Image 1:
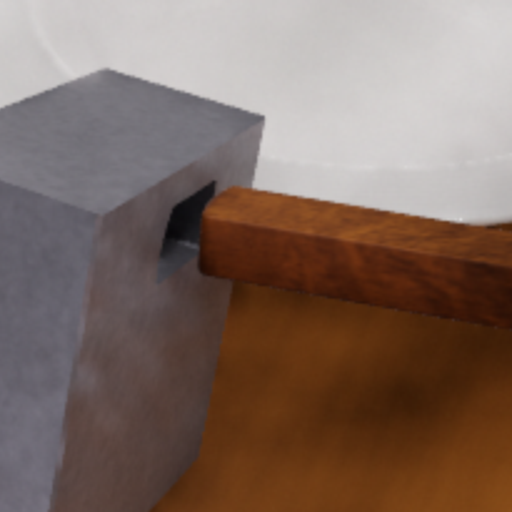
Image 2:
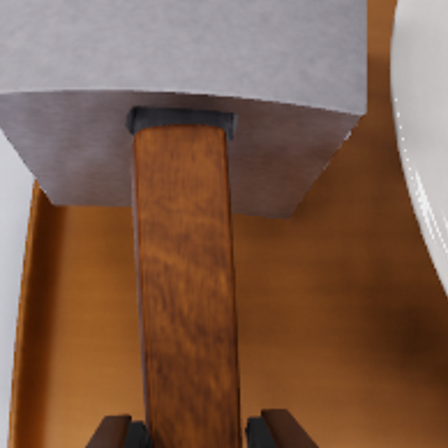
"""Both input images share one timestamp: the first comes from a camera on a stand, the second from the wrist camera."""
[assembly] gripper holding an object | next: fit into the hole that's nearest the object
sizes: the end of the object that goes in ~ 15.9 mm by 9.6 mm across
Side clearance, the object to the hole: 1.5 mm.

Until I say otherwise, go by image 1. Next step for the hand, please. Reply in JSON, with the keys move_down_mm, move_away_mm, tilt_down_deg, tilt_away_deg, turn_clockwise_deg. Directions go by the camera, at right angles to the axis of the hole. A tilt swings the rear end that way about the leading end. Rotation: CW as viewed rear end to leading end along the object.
{"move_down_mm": 1.6, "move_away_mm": 1.1, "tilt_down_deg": 9, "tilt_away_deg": -4, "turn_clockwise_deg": 2}
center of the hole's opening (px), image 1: (186, 231)
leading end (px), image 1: (206, 227)
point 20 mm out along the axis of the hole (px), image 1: (305, 272)
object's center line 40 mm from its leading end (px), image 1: (469, 273)
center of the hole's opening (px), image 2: (180, 123)
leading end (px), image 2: (176, 135)
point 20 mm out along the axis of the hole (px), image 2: (170, 228)
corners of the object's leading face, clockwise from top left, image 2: (127, 125), (223, 120), (221, 146), (133, 151)
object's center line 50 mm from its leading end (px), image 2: (192, 423)
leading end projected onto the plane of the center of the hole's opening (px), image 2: (178, 119)
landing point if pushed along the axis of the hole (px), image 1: (187, 221)
